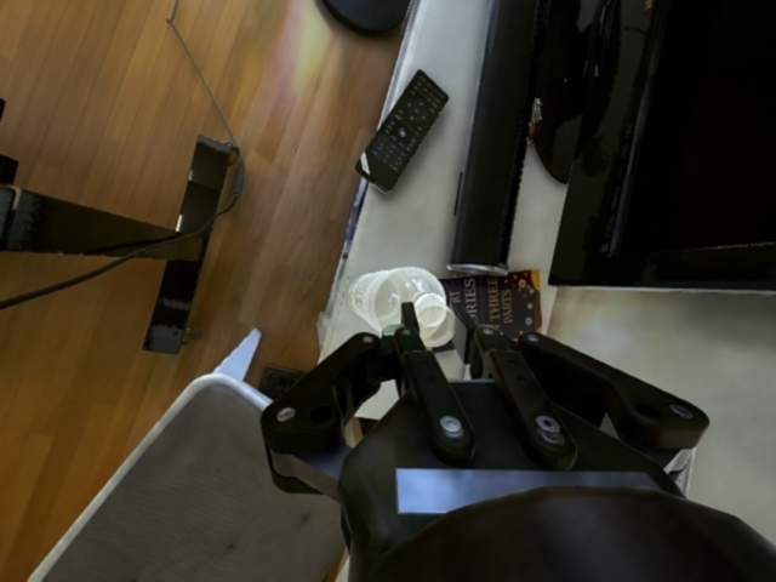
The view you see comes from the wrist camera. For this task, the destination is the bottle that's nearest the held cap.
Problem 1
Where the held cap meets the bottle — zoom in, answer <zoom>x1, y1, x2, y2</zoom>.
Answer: <zoom>370, 250, 500, 380</zoom>
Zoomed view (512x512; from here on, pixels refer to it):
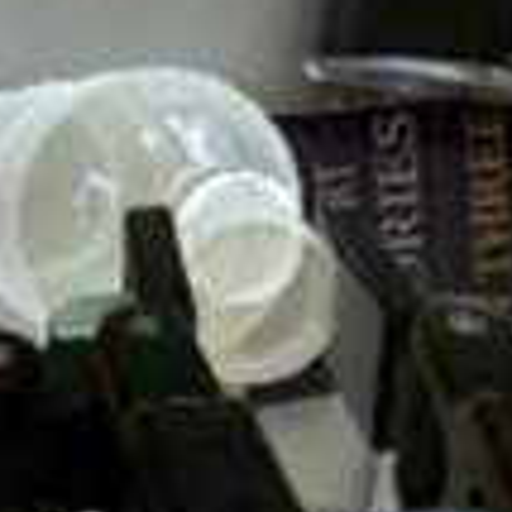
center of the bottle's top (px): (248,239)
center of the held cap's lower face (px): (241,280)
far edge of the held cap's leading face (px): (320,307)
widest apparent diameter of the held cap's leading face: 173 px
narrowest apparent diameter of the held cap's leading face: 163 px
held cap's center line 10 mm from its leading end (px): (253,299)
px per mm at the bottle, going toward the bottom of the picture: 5.9
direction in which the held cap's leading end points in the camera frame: [-0.02, -0.18, 0.98]
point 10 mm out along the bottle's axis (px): (276,245)
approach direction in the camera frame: [-0.28, -0.04, 0.96]
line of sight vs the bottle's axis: 27°
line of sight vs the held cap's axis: 20°
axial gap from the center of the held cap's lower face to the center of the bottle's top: 7.9 mm
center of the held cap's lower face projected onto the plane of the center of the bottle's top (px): (220,273)
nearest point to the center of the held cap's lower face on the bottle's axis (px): (270,244)
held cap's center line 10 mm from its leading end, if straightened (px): (270,290)

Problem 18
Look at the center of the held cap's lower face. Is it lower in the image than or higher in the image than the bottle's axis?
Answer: lower

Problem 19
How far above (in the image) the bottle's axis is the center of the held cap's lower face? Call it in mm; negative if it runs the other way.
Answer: -6.9

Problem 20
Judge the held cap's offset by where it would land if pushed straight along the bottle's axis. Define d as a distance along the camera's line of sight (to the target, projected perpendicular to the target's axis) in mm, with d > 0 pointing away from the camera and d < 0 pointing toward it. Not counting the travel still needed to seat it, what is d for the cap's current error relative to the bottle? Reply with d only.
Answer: -3.3

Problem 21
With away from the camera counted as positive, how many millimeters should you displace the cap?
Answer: 3.3 mm

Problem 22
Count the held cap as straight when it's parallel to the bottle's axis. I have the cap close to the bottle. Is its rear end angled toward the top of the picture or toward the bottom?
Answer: Bottom

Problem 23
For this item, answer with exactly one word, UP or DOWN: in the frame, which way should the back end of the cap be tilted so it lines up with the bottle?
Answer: UP

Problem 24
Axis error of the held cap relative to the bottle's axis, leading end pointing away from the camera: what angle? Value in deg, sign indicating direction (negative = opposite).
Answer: 12
